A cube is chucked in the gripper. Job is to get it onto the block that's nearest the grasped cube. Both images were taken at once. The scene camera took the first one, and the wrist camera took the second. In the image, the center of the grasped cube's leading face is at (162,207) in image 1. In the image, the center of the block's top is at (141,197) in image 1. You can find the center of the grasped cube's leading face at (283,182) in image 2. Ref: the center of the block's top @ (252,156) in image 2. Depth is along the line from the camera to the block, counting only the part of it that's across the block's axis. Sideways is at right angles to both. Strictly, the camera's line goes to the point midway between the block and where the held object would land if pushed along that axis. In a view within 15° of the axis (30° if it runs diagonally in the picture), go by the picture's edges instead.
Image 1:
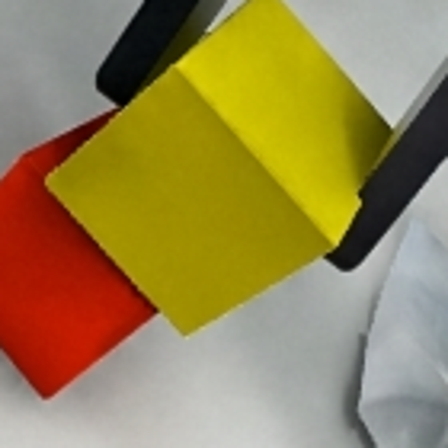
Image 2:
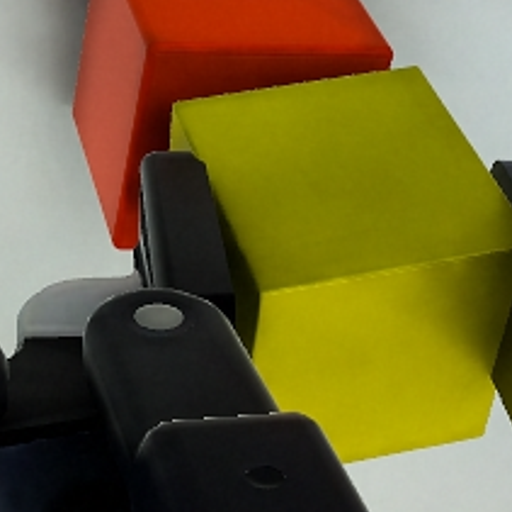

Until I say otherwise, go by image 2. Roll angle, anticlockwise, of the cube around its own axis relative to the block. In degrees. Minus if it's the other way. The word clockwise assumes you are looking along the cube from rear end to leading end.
8
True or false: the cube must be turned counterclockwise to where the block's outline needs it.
False
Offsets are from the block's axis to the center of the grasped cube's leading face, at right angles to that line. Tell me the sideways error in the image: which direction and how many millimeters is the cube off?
Right, 1.9 mm
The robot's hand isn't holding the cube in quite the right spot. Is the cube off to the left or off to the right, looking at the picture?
It's off to the right.
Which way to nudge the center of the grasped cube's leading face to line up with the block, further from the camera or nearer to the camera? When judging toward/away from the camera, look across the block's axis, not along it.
Nearer
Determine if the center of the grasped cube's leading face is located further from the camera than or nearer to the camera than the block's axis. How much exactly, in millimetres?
3.1 mm further
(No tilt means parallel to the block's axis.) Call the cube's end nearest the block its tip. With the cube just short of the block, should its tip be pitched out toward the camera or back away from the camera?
Back away from the camera
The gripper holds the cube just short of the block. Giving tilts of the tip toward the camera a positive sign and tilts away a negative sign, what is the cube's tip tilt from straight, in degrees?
+6°
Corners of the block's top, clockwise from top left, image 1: (22,151), (129,98), (244,237), (156,316)
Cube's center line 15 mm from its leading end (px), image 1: (227,158)
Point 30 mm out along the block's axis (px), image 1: (273,77)
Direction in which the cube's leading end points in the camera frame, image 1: [-0.61, 0.51, 0.61]
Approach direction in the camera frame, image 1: [-0.61, 0.58, 0.53]
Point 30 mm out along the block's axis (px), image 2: (334,325)
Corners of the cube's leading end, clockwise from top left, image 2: (171,100), (418,63), (381,253), (158,292)
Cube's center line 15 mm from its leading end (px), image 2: (329,271)
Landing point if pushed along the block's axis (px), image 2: (276,167)
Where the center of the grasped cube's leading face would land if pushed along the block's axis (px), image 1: (150,218)
